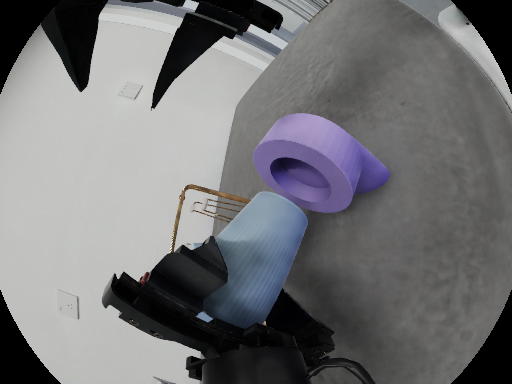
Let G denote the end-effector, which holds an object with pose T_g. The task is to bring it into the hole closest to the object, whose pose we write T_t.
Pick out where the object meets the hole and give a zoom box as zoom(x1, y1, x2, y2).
zoom(130, 60, 400, 330)
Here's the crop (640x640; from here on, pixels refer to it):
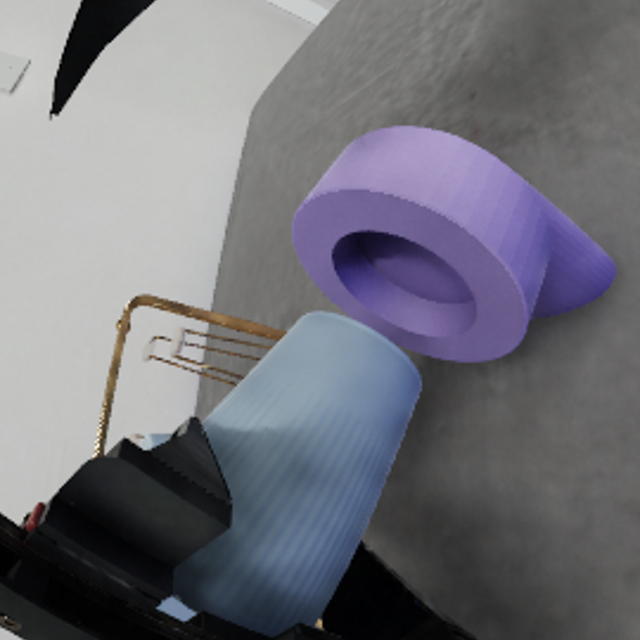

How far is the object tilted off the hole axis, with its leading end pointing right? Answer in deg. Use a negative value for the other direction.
1.2

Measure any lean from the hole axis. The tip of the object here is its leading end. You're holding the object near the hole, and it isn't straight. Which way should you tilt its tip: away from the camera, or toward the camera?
toward

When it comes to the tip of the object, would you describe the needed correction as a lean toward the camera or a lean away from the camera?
Toward

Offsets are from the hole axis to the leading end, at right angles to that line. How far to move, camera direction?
20.6 mm toward the camera.

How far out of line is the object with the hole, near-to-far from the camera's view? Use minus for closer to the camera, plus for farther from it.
+20.6 mm

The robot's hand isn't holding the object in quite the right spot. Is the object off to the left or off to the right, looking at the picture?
It's off to the left.
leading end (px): (359, 356)
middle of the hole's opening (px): (401, 289)
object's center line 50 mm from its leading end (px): (294, 459)
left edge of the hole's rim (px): (332, 251)
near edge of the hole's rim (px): (424, 247)
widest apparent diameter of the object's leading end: 139 px
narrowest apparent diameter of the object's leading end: 54 px
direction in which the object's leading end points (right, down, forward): [0.53, -0.75, 0.39]
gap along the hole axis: 25.2 mm
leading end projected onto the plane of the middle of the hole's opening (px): (386, 308)
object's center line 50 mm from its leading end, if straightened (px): (296, 461)
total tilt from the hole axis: 2.5°
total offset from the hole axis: 20.6 mm
